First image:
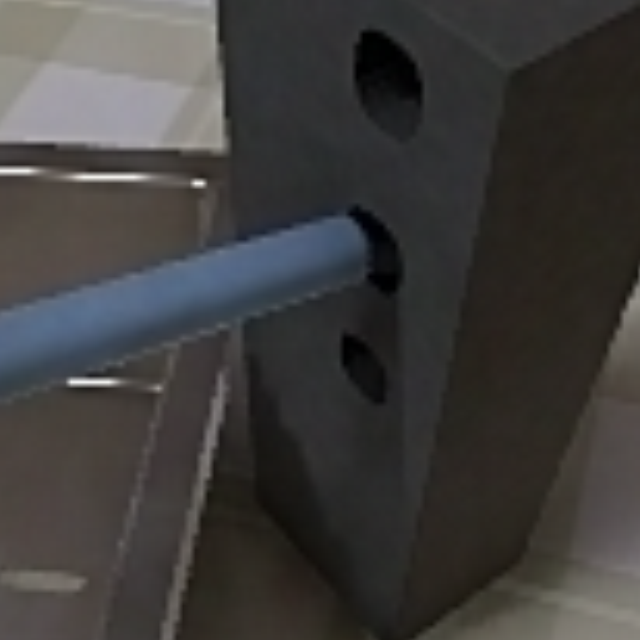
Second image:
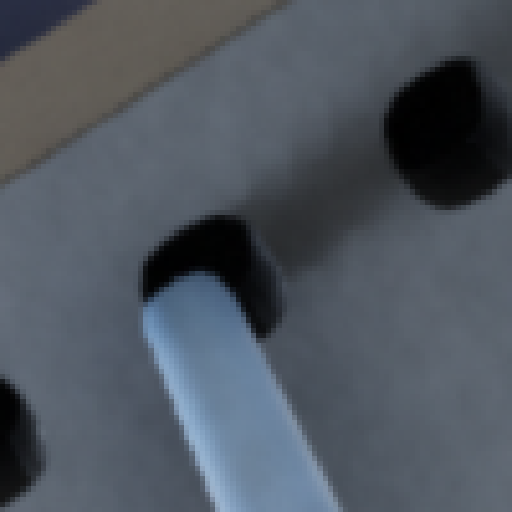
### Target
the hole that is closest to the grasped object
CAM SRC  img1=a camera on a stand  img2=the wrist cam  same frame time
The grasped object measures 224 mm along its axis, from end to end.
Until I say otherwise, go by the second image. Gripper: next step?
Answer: Swing the grasped object's tail end 11 degrees up in the image, pivoting on its leading end. Move the grasped object 2 mm right and 1 mm up in the image. Then guide it straight in.
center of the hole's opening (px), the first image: [373, 252]
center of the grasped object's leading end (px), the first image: [360, 245]
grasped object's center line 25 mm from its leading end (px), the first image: [64, 337]
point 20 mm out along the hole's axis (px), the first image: [172, 368]
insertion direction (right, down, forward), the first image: [0.80, -0.53, 0.28]
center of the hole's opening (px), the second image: [214, 290]
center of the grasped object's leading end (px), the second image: [189, 313]
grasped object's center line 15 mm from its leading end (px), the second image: [246, 438]
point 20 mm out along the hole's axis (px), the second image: [284, 380]
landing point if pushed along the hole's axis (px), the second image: [185, 306]
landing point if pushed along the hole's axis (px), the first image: [375, 236]

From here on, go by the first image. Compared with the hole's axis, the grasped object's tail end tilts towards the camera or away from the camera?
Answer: away

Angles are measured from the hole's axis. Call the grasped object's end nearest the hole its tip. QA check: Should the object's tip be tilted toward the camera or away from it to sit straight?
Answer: The tip should be tilted 3° away from the camera.
